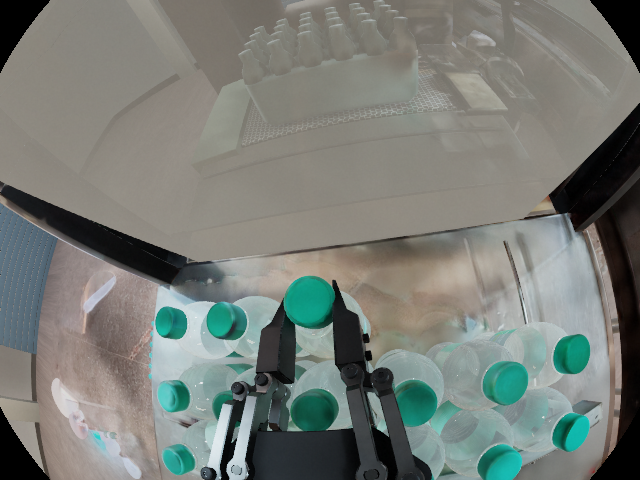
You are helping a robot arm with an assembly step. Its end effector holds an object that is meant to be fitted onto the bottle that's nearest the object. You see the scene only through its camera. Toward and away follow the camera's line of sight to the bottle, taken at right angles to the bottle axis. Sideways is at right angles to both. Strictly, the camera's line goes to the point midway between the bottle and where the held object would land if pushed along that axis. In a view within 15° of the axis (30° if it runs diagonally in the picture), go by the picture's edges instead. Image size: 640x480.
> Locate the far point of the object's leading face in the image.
(295, 294)
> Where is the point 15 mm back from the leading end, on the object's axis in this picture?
(308, 301)
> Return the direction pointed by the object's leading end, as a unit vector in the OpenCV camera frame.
[0.24, 0.39, 0.89]
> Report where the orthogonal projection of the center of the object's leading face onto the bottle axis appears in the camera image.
(300, 312)
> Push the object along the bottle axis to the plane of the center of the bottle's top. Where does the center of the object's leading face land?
(321, 308)
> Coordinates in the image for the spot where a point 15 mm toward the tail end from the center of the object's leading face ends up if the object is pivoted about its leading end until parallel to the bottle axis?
(308, 300)
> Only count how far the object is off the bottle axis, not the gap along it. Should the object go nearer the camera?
No
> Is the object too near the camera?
Yes
